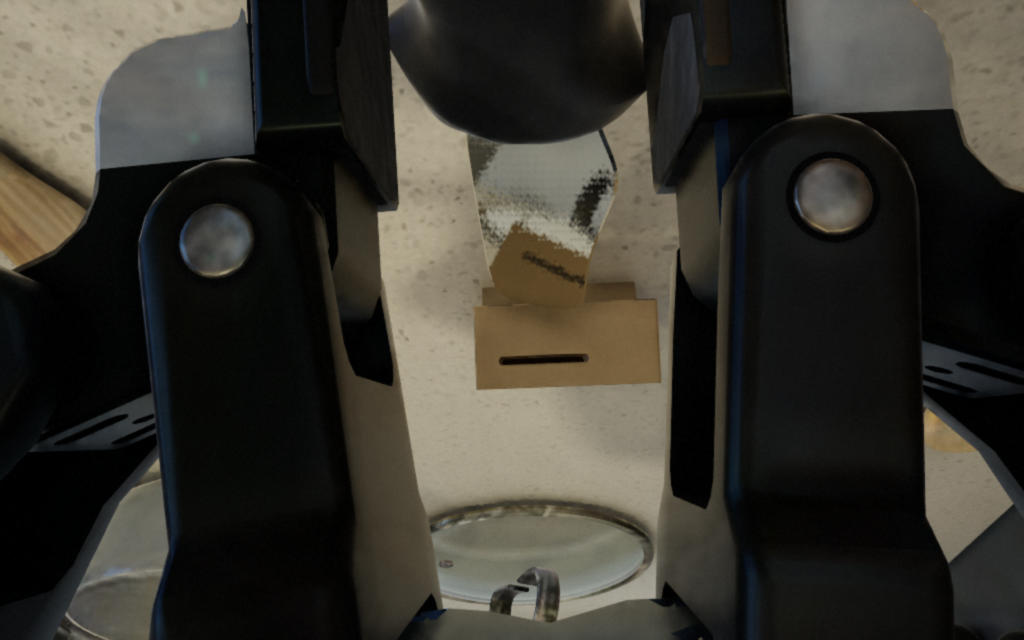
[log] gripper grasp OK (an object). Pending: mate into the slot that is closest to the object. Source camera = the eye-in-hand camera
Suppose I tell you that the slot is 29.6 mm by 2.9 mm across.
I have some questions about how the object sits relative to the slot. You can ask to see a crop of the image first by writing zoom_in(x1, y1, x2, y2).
zoom_in(430, 200, 680, 450)
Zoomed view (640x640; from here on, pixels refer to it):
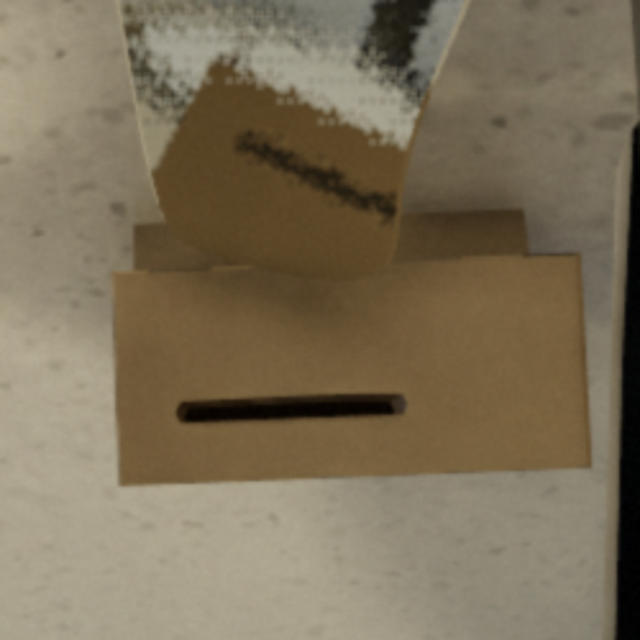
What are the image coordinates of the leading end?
(279, 269)
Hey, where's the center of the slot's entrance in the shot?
(291, 407)
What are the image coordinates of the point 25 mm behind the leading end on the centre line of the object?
(274, 221)
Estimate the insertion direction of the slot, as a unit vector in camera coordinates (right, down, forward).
[0.03, 0.08, 1.00]
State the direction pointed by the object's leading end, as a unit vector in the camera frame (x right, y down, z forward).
[0.05, 0.20, 0.98]
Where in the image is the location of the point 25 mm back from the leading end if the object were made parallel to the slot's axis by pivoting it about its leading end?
(280, 248)
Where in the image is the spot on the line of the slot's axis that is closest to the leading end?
(291, 405)
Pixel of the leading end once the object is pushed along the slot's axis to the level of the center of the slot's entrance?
(278, 274)
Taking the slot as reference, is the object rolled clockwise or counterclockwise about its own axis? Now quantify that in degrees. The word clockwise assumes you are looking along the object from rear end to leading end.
14 degrees clockwise
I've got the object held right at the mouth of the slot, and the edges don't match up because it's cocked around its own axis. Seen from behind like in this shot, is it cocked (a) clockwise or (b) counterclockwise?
a
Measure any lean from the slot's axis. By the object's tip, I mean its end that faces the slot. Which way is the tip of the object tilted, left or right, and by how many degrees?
Right, 2 degrees
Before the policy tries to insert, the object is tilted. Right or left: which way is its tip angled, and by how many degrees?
Right, 2 degrees
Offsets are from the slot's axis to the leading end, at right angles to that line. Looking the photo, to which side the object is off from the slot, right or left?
Left
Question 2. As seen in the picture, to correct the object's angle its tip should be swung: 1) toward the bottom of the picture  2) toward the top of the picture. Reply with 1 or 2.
2
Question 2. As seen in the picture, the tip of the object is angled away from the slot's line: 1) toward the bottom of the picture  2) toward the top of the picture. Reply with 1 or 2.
1
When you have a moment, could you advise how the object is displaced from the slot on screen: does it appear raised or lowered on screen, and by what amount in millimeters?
Raised, 17 mm
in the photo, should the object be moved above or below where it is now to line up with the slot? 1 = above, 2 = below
2
